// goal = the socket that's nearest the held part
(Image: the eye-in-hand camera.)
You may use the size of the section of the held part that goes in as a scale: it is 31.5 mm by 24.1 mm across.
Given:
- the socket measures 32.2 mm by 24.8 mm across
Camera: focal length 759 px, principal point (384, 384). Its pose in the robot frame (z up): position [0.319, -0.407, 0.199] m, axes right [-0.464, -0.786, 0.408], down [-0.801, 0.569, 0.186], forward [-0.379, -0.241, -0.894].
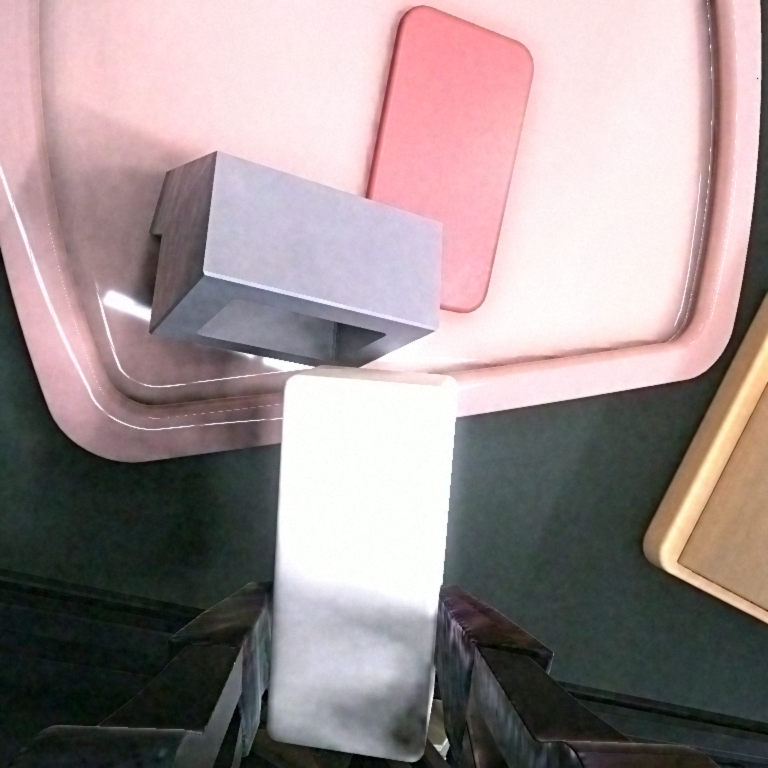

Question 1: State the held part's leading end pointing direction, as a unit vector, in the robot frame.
[0.81, -0.59, -0.05]
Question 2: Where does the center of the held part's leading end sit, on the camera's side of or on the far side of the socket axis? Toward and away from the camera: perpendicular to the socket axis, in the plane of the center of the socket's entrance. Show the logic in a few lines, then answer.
Leading end at (376, 374), socket at (289, 334)
Gap along the axis ≈ 8.4 mm
Pushed straight in, it lands at (378, 334)
Its miss has a component of 6.1 px towards the camera
Scale that way ≈ 1.59 px/mm
Offset = 6.1 / 1.59 = 3.8 mm
=> Camera's side
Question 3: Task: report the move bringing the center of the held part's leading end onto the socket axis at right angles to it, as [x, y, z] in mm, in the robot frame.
[7.6, 13.4, -9.6]
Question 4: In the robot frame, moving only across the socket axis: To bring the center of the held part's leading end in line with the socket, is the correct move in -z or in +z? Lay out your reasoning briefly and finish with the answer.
Move right ≈ -17.8 mm, along [-0.54, -0.76, 0.36]
Move away from the camera ≈ 3.8 mm, along [-0.53, -0.02, -0.85]
z: -17.8 × 0.36 + 3.8 × -0.85 = -9.6 mm
=> -z
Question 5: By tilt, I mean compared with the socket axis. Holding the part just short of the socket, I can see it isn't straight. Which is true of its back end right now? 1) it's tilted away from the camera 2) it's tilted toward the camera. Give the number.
1
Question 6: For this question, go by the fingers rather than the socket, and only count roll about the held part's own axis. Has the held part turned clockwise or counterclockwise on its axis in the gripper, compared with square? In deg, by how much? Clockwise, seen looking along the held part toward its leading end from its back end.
13° counterclockwise
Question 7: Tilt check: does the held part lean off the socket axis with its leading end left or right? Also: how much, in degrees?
1° left
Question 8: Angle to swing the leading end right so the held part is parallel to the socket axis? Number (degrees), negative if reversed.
1
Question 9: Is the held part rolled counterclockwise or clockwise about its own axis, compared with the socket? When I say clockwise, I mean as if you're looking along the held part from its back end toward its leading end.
Counterclockwise
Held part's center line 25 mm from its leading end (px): (368, 498)
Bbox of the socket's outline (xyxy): [194, 298, 389, 362]
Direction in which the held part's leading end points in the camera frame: [0.07, -0.99, -0.12]
